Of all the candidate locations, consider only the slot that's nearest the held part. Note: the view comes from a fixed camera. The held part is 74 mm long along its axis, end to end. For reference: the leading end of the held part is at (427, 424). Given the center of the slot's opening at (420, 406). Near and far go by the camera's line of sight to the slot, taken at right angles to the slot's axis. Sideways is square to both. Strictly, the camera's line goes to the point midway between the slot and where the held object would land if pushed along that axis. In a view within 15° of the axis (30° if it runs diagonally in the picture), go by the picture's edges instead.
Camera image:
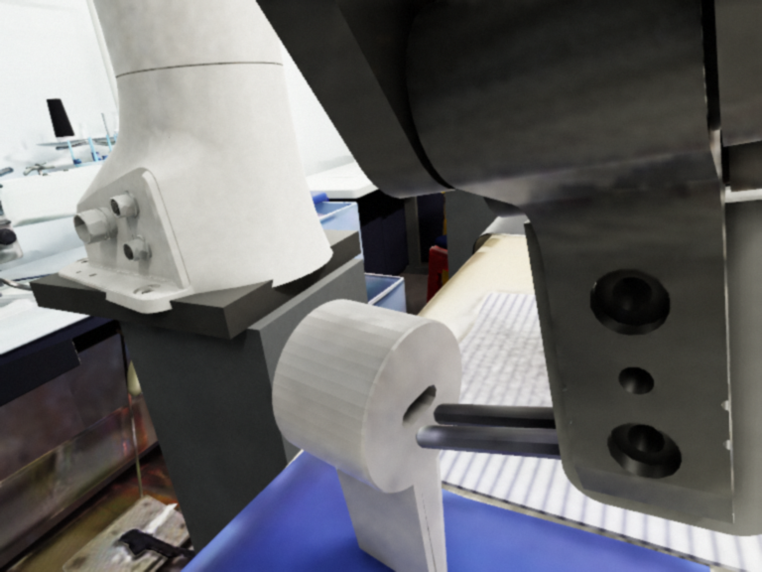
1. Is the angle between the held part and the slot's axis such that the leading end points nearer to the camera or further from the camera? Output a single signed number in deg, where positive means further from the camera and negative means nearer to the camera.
+11.6
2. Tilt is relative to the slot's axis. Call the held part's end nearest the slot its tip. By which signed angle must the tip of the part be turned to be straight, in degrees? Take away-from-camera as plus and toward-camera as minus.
-11.6°
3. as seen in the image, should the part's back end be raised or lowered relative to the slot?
it should be lowered.
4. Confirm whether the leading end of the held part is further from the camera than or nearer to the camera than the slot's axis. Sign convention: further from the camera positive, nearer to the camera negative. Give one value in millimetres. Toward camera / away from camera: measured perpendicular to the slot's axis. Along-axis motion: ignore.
-3.2
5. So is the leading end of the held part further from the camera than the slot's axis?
no
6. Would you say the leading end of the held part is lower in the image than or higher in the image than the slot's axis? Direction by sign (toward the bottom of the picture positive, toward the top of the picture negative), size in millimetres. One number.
+2.9
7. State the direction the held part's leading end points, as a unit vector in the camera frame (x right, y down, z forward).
[-0.73, 0.14, 0.67]
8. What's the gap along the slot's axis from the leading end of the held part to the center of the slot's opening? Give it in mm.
4.7 mm
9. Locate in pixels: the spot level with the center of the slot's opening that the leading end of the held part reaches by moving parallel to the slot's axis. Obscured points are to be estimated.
(408, 416)
